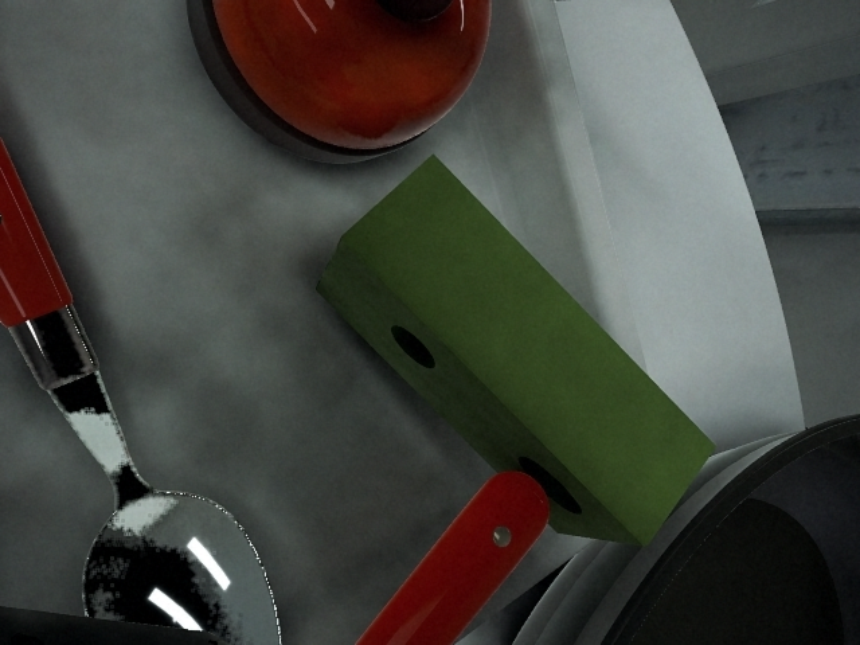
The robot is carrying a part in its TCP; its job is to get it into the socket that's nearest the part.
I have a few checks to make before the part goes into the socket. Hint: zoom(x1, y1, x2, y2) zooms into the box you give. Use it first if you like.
zoom(360, 405, 600, 645)
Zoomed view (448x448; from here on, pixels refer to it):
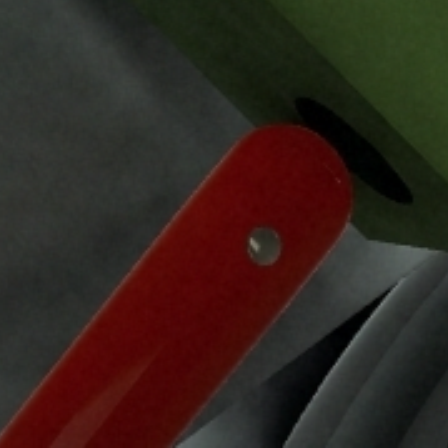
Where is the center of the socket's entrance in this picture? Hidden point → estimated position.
(352, 150)
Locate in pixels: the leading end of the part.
(325, 143)
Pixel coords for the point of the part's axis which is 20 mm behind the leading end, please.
(228, 263)
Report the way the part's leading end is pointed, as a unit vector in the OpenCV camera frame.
[0.66, -0.66, 0.36]
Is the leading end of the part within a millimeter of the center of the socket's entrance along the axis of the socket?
Yes
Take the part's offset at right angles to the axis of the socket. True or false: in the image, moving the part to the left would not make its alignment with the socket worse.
False
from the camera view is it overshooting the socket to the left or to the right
to the left
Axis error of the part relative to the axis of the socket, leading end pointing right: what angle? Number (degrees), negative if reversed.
0
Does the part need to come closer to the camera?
Yes.
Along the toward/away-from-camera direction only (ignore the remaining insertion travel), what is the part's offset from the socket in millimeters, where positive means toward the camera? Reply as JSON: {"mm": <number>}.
{"mm": -3.9}
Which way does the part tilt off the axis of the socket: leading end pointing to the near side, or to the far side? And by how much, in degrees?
1 deg to the far side
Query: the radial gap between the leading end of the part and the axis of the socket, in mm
5.0
